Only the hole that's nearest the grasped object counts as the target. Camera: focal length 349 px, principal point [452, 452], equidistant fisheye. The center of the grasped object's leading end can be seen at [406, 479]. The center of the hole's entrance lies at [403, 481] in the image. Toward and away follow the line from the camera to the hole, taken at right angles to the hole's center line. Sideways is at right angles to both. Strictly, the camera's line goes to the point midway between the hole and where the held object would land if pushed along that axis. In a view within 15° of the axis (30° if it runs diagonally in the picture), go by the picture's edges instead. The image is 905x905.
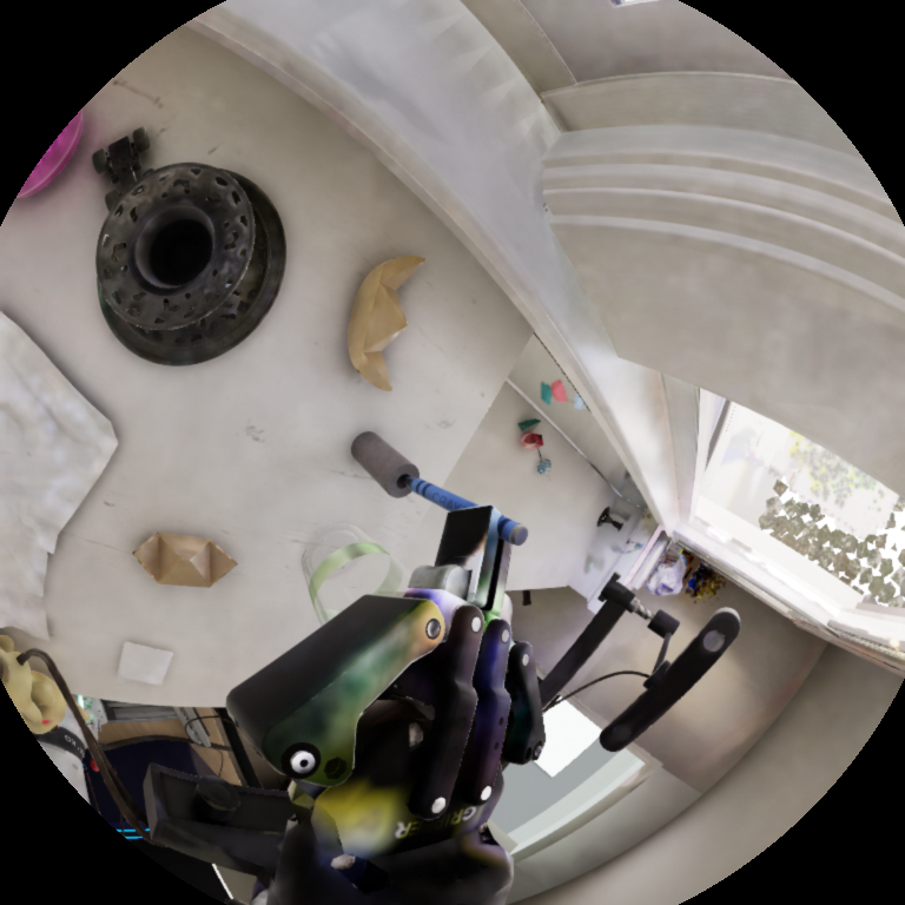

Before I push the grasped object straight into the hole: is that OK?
No. Swing the grasped object's rear end 8° toward the bottom of the picture and 13° away from the viewer, pivoting on its leading end. Move the grasped object 1.5 mm toward the bottom of the picture and 2.8 mm away from the viewer. Then push it straight in.
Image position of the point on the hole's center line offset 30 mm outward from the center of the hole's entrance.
[436, 510]
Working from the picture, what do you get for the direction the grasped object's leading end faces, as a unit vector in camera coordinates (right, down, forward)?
[-0.58, -0.18, 0.79]
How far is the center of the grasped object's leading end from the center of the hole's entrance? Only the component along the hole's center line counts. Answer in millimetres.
3.4 mm
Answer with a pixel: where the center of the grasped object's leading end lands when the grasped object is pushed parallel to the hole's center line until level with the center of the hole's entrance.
[402, 476]
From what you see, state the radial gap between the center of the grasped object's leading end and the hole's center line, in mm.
3.2
